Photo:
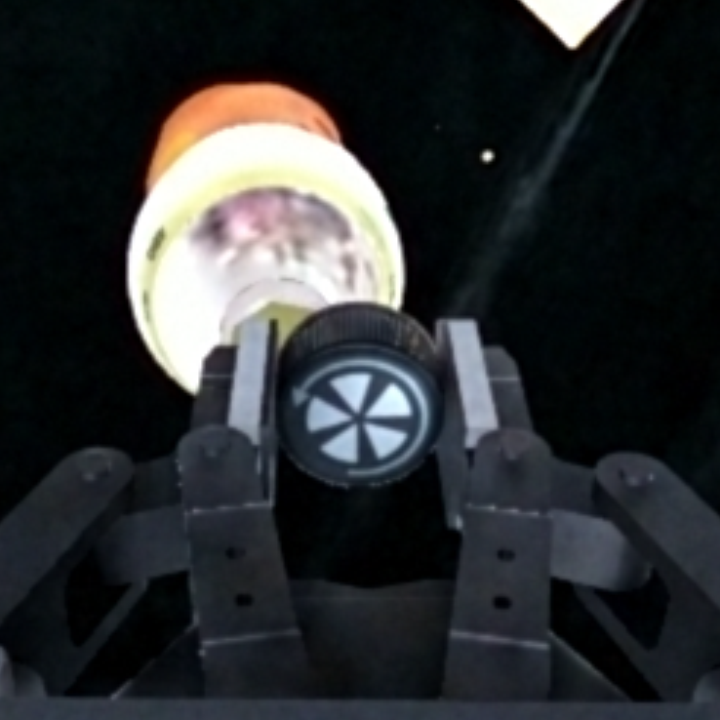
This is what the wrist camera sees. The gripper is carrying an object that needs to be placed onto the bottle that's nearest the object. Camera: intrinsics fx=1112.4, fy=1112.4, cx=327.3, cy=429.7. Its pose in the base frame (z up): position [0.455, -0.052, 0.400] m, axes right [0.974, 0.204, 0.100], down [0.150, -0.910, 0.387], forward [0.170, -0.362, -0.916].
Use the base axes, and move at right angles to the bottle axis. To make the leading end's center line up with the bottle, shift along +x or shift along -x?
-x
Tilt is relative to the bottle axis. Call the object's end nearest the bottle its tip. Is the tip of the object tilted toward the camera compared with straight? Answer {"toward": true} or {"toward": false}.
{"toward": true}
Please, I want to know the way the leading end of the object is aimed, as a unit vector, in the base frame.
[0.07, 0.18, -0.98]
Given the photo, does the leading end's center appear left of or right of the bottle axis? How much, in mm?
right, 13.1 mm
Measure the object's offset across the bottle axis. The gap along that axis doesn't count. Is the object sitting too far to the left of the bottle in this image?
No
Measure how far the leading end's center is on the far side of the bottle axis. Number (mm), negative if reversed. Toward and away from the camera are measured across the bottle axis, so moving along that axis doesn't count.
4.7
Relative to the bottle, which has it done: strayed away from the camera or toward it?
away
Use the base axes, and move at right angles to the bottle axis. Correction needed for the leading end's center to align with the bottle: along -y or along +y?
-y
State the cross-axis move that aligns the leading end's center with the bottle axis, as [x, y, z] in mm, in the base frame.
[-13.8, -1.6, 0.0]
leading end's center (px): [357, 374]
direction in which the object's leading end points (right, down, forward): [0.01, -0.54, 0.84]
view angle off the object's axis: 29.5 deg
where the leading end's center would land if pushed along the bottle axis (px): [352, 359]
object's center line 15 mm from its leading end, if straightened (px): [368, 403]
